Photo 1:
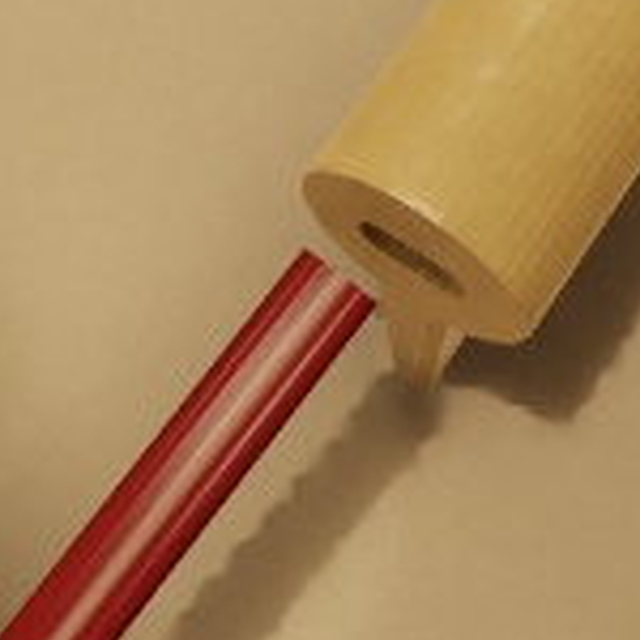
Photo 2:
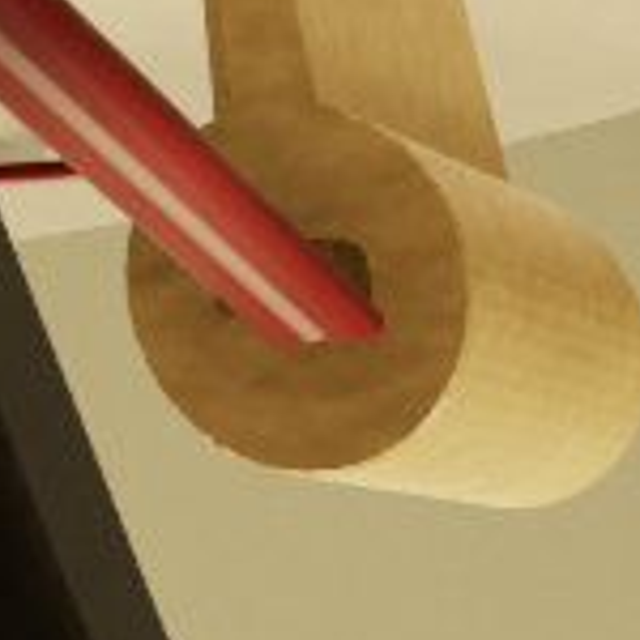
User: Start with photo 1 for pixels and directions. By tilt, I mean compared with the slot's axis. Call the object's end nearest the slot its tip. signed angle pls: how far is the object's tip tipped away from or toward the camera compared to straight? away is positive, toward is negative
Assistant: -10°

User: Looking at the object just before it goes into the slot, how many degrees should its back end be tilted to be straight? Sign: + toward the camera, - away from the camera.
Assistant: +10°

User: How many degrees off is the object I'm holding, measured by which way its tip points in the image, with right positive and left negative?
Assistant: 2°

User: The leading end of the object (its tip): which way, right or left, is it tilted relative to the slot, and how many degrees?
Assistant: Right, 2°

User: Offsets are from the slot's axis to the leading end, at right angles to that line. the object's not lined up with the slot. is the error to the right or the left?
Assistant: to the left

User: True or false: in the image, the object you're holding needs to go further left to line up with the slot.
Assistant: False

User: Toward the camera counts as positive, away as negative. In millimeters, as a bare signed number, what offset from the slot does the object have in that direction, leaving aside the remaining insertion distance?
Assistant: 2

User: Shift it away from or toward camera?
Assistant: Away
